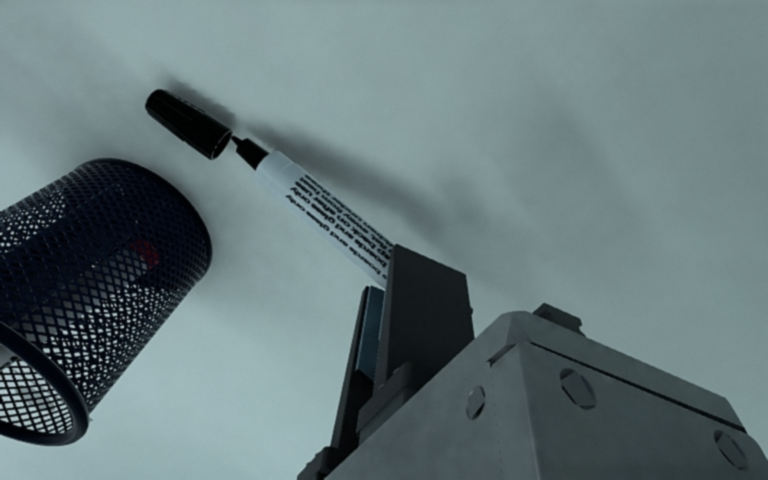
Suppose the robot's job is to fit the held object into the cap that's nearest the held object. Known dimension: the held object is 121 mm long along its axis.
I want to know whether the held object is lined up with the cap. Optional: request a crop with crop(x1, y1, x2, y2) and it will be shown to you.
crop(200, 70, 320, 190)
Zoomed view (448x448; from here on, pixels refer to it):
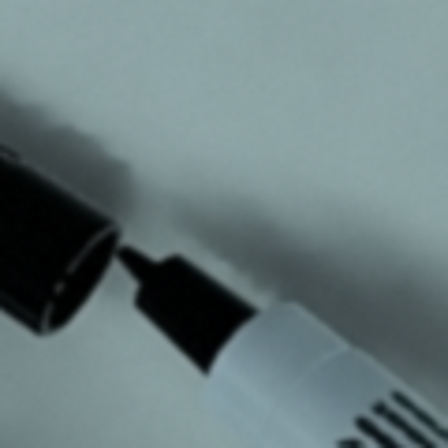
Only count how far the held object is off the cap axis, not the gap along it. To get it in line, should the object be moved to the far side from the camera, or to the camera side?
To the far side from the camera, 4.3 mm.
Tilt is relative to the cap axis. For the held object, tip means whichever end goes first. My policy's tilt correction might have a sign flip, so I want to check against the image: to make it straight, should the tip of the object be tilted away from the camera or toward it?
The tip should be tilted toward the camera.
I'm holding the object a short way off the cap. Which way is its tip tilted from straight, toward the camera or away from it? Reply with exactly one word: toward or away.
away
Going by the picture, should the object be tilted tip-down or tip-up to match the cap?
tip-down
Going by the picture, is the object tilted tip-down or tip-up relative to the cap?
tip-up
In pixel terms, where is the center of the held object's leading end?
[122, 252]
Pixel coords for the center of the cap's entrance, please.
[82, 280]
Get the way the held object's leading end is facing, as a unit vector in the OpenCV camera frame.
[-0.77, -0.63, 0.12]
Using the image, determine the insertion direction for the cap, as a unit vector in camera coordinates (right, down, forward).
[-0.82, -0.55, -0.18]
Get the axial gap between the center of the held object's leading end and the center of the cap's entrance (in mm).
2.8
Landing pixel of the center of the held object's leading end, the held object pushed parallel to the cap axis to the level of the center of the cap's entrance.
[100, 237]
